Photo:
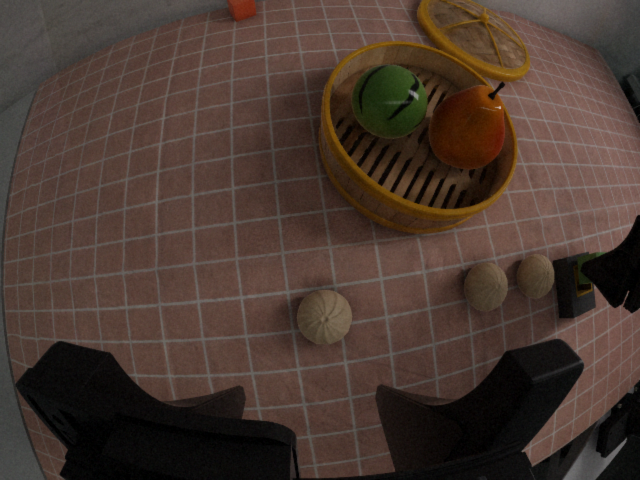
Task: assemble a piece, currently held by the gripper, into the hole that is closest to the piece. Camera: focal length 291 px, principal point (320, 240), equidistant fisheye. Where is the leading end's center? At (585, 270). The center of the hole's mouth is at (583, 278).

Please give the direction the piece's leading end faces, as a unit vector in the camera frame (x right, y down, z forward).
[-0.03, 0.20, 0.98]
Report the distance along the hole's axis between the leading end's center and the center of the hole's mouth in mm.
7.5 mm
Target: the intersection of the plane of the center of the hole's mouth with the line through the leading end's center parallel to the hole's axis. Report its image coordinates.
(581, 271)
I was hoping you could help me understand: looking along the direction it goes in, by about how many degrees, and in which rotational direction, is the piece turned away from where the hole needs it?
9° clockwise
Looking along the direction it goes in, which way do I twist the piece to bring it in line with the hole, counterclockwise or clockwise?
Twist it 9° counterclockwise.
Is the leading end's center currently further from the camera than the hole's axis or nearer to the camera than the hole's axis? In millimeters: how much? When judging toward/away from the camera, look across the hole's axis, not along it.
Can't tell exactly from this view: probably between 12.0 mm nearer and 1.0 mm nearer. I'd look again from closer, or from another side.
